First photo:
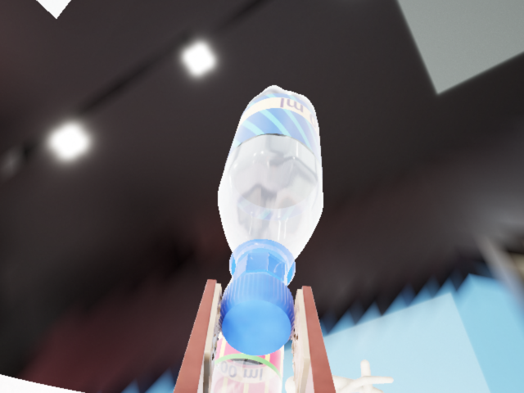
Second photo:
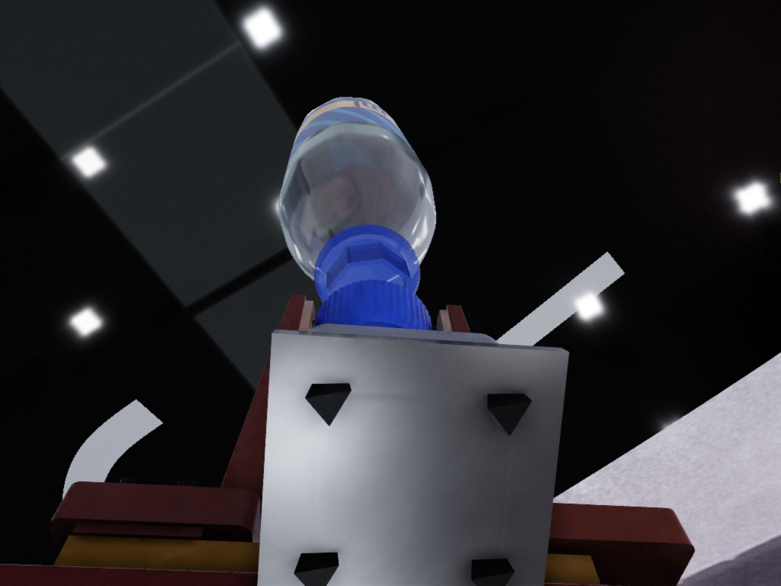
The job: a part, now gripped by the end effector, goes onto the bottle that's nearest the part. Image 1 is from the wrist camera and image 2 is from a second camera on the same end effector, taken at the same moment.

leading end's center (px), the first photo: (257, 303)
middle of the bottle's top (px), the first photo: (259, 290)
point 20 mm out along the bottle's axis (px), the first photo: (255, 322)
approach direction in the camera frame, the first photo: [0.08, -0.50, 0.86]
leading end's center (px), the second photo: (373, 329)
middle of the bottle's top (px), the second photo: (370, 299)
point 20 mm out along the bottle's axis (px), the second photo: (376, 334)
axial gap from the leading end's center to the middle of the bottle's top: 12 mm
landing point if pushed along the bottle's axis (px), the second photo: (370, 309)
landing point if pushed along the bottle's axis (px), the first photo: (259, 285)
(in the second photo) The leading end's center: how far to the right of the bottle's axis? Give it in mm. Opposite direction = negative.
-1
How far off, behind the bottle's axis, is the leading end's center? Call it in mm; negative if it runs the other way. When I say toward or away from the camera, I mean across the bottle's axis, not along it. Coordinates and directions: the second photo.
3
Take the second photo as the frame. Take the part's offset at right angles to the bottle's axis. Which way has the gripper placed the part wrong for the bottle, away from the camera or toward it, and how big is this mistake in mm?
Away from the camera, 3 mm.
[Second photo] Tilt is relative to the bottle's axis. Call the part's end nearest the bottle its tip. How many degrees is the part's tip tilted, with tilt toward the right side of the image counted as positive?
4°
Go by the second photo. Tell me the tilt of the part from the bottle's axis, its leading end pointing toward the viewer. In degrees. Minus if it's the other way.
6
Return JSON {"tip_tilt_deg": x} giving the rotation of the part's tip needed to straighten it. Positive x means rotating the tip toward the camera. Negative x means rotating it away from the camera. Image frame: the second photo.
{"tip_tilt_deg": -6}
